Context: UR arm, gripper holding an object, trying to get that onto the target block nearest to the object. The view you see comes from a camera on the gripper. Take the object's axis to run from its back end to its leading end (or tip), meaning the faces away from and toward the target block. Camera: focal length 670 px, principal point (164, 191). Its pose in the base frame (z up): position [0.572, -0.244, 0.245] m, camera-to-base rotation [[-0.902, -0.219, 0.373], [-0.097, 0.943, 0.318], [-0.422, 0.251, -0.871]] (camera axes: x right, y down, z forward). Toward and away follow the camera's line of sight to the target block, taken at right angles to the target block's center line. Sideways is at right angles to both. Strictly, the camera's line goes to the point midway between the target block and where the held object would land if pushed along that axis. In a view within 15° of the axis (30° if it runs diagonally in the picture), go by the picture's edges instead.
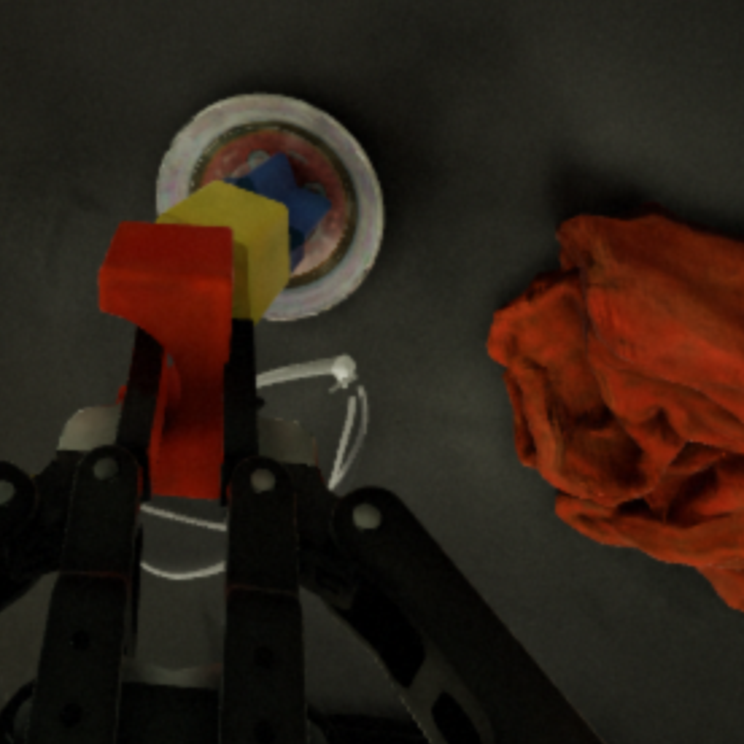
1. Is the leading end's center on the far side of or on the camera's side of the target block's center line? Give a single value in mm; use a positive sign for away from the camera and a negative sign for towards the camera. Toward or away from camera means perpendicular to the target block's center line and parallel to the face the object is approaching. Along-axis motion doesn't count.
7.0
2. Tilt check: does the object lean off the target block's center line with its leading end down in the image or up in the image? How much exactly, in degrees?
17° up
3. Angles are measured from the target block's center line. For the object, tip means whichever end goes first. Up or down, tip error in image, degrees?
Up 17°
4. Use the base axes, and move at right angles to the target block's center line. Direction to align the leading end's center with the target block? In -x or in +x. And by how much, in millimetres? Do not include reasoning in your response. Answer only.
0.6 mm +x
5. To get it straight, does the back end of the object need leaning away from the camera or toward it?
Away from the camera
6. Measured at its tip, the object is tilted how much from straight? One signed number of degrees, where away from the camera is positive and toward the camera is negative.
+10°
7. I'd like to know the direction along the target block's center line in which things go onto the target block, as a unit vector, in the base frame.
[0.00, 0.00, -1.00]
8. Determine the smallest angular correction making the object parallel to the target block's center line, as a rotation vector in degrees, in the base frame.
[2, 20, 0]
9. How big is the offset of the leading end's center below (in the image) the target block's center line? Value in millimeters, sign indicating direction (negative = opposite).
5.3
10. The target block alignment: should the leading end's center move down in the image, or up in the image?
up
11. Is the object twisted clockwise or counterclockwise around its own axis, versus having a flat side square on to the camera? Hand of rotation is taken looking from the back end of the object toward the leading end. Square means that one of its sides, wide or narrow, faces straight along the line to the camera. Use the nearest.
counterclockwise
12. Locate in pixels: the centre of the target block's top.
(187, 284)
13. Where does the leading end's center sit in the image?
(173, 325)
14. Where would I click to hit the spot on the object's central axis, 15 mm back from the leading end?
(168, 357)
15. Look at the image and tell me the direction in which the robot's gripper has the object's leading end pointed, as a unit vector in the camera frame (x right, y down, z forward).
[0.10, -0.34, 0.94]
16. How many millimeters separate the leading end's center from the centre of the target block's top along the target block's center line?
8.9 mm
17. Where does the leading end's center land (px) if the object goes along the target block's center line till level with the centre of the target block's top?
(186, 312)
